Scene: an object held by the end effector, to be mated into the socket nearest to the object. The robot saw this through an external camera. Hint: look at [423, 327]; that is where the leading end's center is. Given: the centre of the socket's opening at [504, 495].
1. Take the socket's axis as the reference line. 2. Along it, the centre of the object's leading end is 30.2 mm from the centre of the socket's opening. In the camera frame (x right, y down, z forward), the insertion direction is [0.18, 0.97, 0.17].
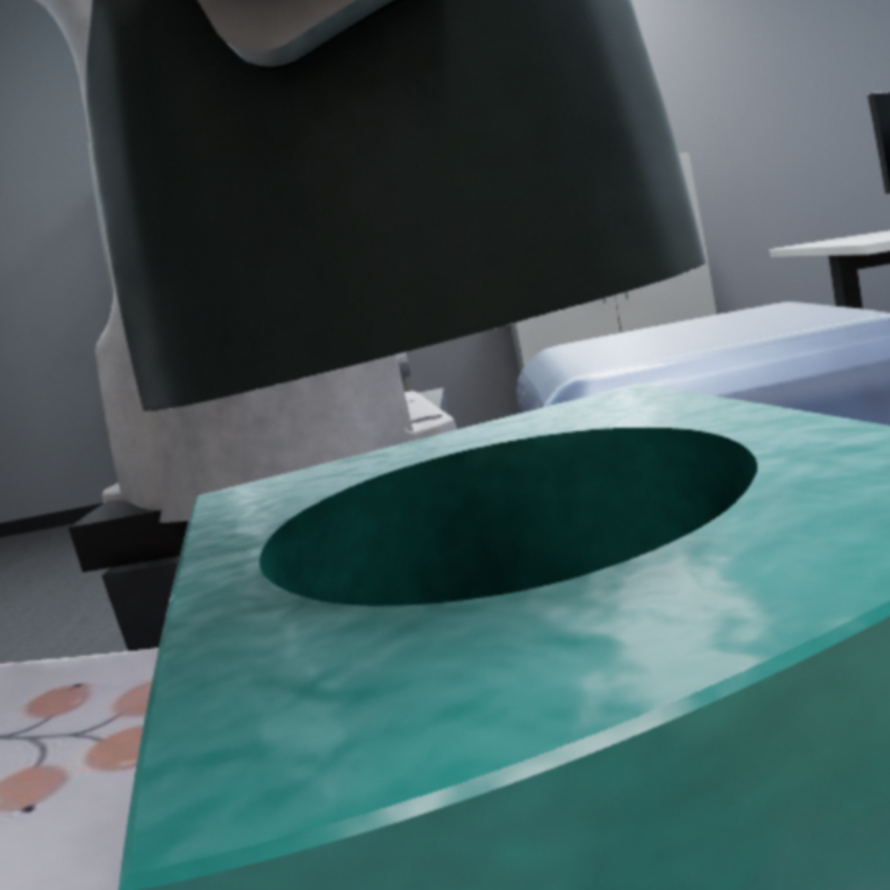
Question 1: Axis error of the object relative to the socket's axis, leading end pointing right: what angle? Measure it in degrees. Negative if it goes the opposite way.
3

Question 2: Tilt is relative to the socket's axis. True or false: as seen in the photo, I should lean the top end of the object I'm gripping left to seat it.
False

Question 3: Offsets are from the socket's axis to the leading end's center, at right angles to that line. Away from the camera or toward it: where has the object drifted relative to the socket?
Toward it

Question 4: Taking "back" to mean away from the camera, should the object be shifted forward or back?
back

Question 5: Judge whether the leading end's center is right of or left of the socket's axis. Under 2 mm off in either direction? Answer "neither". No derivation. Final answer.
left

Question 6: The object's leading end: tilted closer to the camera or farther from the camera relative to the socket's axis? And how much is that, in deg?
closer, 1°

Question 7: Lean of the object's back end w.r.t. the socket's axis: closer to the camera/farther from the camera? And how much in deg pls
farther, 1°

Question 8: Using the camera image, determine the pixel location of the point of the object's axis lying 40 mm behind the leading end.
[356, 46]

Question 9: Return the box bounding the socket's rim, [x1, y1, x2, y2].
[259, 427, 755, 605]

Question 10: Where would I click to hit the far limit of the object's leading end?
[427, 317]

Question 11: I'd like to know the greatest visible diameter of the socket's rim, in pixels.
507 px

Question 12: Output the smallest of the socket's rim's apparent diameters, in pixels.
149 px

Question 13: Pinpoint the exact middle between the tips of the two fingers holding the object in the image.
[394, 112]

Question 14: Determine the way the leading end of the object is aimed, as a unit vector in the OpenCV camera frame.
[0.23, 0.96, 0.16]

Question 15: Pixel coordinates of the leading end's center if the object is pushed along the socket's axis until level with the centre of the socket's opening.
[468, 538]

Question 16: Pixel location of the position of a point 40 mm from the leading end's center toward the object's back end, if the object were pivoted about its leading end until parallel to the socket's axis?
[371, 42]

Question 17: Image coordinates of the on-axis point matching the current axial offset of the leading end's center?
[467, 312]
